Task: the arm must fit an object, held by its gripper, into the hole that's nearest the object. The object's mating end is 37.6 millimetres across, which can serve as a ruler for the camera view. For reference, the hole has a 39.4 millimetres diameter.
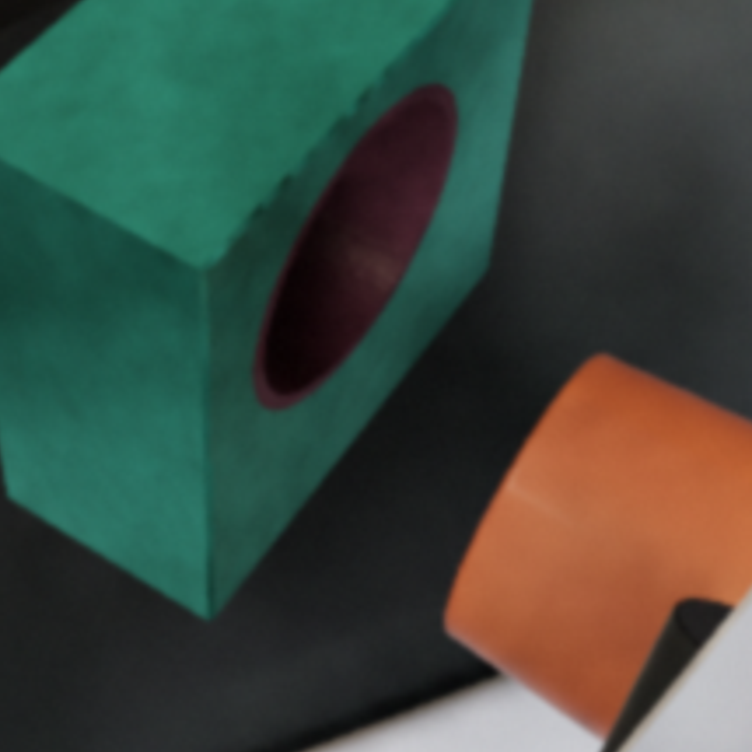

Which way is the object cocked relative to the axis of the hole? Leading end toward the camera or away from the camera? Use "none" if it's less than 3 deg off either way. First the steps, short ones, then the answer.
If it were straight, the object would be seen about 80° from end-on
It's seen about 81° from end-on
Its rear end leans 81 - 80 = 1° away from the camera, so its leading end points toward the camera
=> none

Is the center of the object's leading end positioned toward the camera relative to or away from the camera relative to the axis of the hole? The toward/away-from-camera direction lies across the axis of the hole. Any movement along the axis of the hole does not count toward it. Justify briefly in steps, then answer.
Leading end at (526, 490), hole at (361, 248)
Gap along the axis ≈ 32.5 mm
Pushed straight in, it lands at (278, 350)
Its miss has a component of 22.0 px toward the camera
Scale that way ≈ 2.71 px/mm
Offset = 22.0 / 2.71 = 8.1 mm
=> Toward

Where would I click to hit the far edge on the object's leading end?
(548, 496)

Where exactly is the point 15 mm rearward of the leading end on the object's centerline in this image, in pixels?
(647, 560)

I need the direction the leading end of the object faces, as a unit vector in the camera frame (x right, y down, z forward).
[-0.86, -0.45, 0.24]
